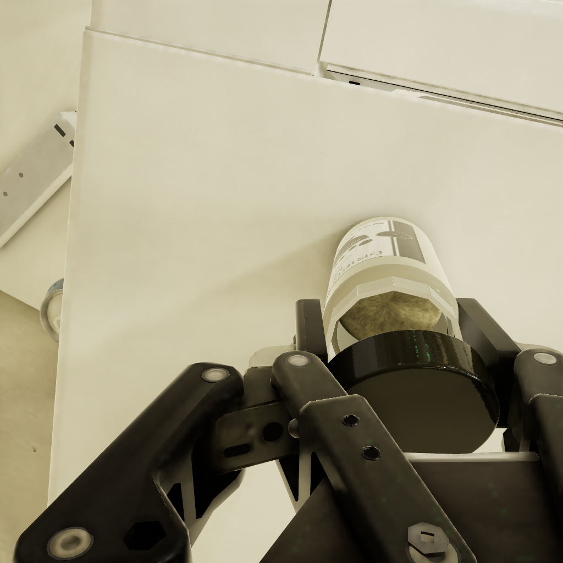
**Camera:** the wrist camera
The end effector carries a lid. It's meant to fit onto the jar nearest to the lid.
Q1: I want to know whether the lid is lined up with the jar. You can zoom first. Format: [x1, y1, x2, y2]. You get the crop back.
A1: [233, 170, 563, 500]
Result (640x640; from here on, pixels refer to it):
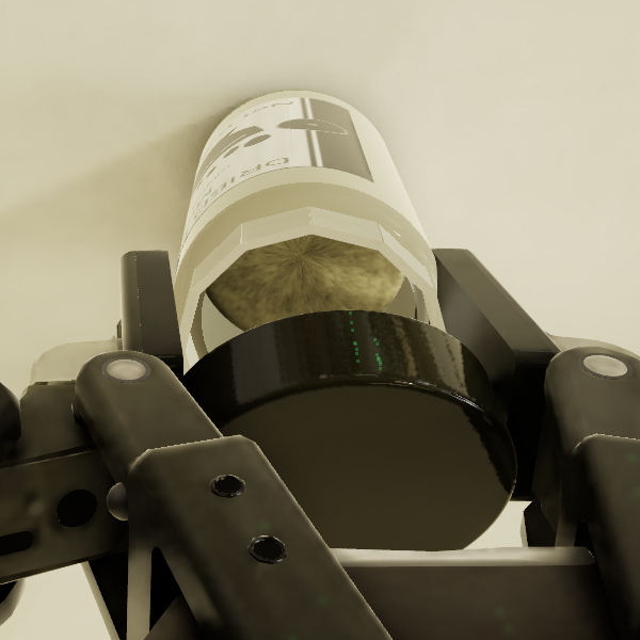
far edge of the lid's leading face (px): [329, 521]
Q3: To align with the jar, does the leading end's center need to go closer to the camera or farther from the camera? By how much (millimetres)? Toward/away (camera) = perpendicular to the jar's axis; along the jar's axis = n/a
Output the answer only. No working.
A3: 6 mm closer
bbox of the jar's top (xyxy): [178, 226, 449, 470]
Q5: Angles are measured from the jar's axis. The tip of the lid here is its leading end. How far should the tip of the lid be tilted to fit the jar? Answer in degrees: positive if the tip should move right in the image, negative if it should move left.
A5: +4°
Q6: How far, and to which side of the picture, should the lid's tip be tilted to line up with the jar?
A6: 4° to the right
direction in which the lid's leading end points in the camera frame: [0.00, -0.64, 0.77]
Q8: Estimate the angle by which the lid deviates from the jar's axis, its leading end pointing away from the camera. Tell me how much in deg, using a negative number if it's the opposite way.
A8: -23
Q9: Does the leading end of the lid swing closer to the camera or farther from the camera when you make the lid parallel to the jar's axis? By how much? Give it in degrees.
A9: 23 deg farther
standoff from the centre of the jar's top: 11 mm
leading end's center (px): [324, 425]
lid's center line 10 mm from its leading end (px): [337, 486]
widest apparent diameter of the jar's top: 272 px
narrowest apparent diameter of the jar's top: 242 px
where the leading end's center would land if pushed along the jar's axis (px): [320, 389]
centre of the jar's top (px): [310, 353]
